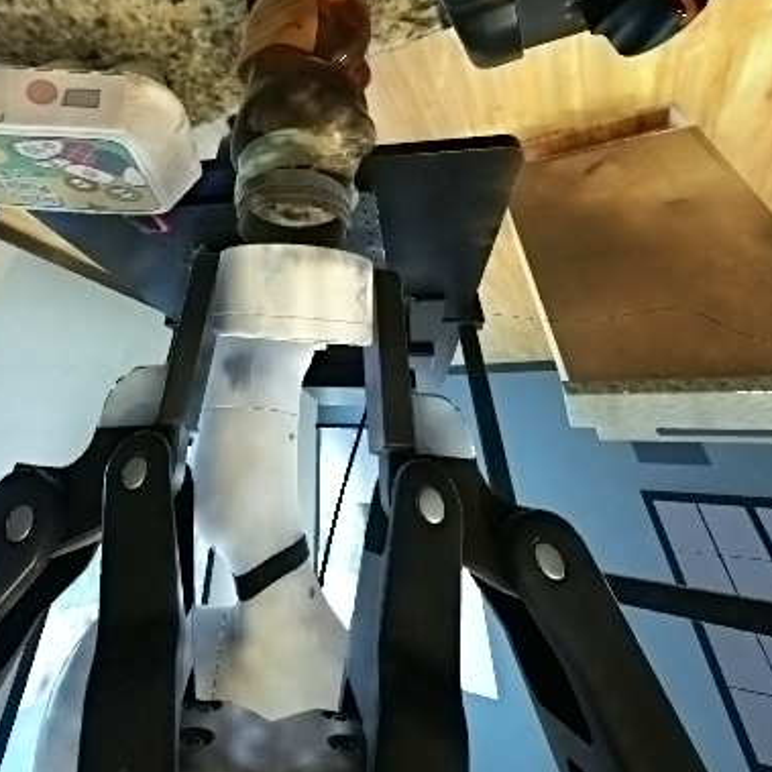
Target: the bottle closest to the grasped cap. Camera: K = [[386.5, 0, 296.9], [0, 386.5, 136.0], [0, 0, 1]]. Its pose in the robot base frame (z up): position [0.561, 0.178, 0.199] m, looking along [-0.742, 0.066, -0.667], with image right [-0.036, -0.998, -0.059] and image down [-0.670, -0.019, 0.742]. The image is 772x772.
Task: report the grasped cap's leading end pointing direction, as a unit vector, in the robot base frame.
[0.24, -0.02, -0.97]
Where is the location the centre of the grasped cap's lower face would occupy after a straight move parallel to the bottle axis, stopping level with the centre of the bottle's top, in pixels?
x=298, y=227
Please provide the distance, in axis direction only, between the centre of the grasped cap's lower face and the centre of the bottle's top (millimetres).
10.1 mm
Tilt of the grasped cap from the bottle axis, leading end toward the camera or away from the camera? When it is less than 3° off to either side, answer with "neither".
Toward
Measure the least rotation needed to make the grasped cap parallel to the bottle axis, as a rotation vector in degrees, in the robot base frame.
[1, 14, 0]
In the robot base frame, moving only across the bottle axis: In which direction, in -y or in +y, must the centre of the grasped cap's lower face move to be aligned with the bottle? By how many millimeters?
+y, 1.7 mm
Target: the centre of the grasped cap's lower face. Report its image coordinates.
x=295, y=261
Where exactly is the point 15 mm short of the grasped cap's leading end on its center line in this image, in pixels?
x=292, y=322
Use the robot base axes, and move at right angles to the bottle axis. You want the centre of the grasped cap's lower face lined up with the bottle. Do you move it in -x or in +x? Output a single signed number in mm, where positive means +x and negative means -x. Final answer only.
-3.0
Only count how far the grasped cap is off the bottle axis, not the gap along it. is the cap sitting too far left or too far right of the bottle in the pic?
too far right
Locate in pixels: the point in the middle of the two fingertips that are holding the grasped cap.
x=295, y=271
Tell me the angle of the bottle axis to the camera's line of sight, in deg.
62.1°
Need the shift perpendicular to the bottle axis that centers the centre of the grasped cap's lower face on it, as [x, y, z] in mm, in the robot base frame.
[-3.0, 1.7, 0.0]
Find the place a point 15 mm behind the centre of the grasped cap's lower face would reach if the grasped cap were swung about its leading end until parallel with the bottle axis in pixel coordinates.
x=292, y=319
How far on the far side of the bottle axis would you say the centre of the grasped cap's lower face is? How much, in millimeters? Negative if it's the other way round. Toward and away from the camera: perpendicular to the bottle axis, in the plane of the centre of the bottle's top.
-3.1
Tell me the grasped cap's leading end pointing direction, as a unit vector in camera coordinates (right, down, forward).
[0.06, -0.88, 0.47]
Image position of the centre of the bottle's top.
x=292, y=232
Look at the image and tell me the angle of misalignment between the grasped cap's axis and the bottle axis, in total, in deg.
13.8°
